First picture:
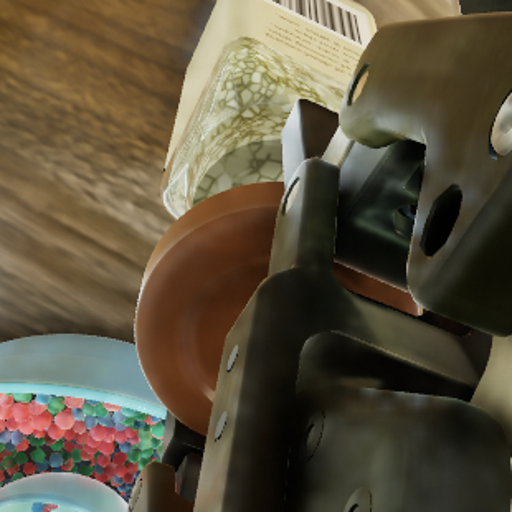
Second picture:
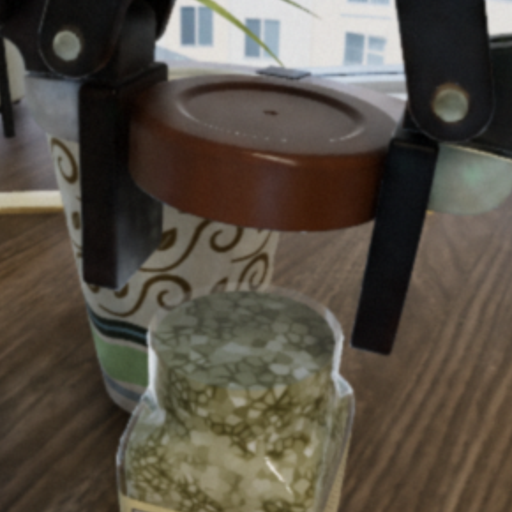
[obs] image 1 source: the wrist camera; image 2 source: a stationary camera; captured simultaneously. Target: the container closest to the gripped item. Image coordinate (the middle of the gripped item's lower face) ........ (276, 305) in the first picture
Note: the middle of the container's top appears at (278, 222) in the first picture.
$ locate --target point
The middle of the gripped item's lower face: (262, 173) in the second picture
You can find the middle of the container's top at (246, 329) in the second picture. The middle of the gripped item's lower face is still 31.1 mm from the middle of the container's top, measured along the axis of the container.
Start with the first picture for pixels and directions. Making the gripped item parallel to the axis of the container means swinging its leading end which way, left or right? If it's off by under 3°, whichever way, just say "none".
none
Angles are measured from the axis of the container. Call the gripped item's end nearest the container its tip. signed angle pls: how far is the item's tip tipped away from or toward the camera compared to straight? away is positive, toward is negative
+5°
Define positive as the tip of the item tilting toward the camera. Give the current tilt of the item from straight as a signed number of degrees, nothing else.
-5
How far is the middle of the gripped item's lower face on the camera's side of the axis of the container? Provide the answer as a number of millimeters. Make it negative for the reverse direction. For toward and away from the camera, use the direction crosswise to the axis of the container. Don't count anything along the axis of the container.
+2.1
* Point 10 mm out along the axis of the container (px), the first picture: (278, 250)
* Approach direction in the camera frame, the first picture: [-0.03, -0.56, 0.83]
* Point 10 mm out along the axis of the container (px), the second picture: (247, 283)
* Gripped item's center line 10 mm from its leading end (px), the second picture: (269, 117)
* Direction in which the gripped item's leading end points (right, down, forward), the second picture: [-0.09, 0.81, 0.58]
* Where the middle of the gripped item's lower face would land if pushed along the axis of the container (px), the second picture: (256, 327)
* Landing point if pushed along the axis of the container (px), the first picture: (276, 213)
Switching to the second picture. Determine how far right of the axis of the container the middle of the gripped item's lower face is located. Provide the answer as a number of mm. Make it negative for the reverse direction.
+2.0
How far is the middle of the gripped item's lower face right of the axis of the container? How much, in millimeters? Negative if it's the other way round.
+2.0
